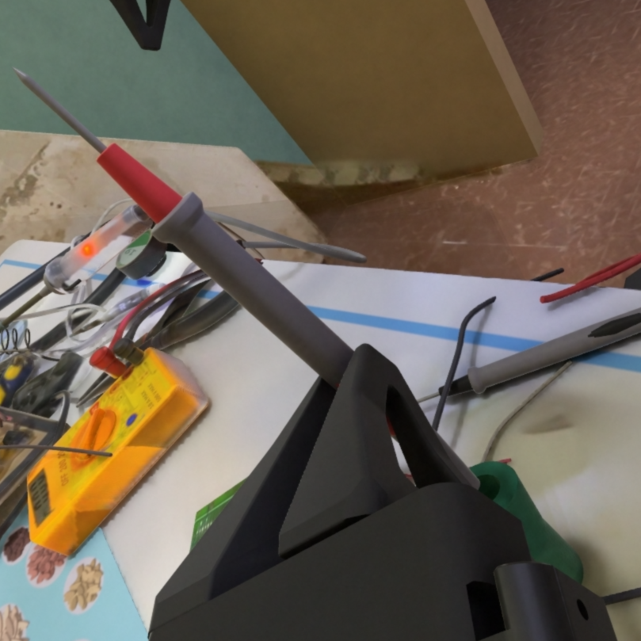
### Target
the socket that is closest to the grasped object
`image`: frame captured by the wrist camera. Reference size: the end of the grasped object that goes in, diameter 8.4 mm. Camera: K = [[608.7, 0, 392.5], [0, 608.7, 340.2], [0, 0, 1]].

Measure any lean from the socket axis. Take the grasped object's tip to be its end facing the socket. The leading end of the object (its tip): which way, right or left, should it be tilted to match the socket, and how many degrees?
Left, 12°
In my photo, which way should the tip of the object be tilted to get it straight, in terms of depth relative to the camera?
Toward the camera
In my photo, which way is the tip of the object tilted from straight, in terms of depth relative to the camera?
Away from the camera
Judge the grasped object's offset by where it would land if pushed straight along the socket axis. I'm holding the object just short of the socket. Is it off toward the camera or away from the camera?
It's off toward the camera.
